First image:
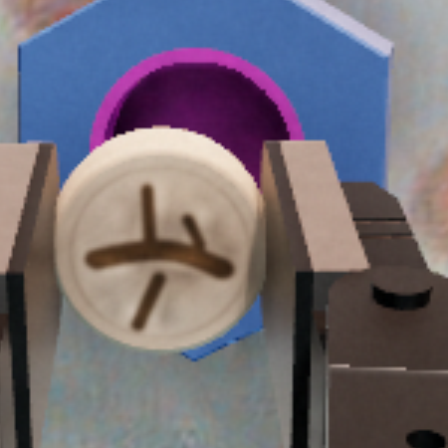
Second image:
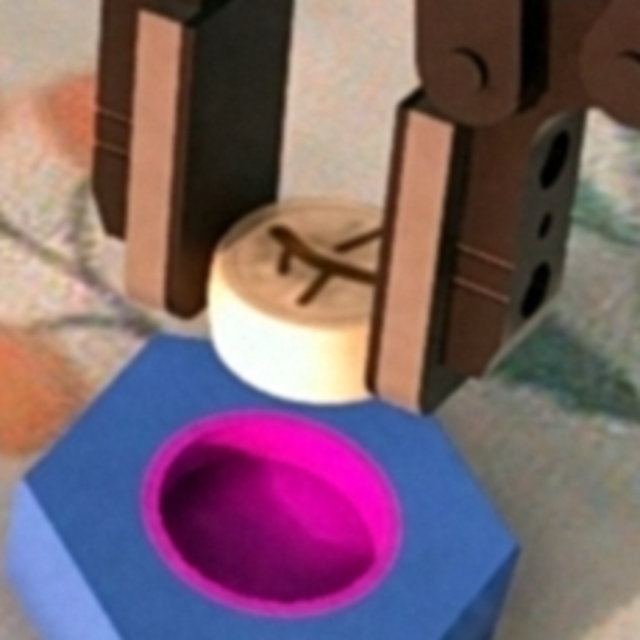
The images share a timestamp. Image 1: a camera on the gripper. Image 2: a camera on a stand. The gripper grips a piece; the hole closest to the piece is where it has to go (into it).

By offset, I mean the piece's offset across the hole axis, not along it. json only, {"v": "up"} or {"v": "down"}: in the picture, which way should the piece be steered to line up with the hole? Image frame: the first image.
{"v": "up"}
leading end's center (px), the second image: [322, 335]
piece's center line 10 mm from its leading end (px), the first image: [160, 253]
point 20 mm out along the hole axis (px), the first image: [167, 185]
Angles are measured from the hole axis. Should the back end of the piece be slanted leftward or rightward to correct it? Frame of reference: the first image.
It should be slanted leftward.
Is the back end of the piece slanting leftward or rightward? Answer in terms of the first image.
It slants rightward.
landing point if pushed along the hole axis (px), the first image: [199, 183]
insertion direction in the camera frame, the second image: [-0.18, 0.54, 0.82]
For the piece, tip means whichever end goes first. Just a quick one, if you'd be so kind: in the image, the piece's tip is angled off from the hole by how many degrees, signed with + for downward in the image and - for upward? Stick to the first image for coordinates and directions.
-5°
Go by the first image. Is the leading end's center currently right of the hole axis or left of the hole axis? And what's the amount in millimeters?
right, 0.6 mm
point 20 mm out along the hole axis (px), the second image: [300, 397]
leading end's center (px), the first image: [160, 226]
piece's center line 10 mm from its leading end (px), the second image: [326, 262]
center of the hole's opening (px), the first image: [196, 157]
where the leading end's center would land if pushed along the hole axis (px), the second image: [283, 490]
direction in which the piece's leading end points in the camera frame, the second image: [-0.05, 0.68, 0.73]
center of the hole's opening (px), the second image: [272, 511]
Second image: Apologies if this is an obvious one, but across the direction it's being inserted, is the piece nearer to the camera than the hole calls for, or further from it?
further
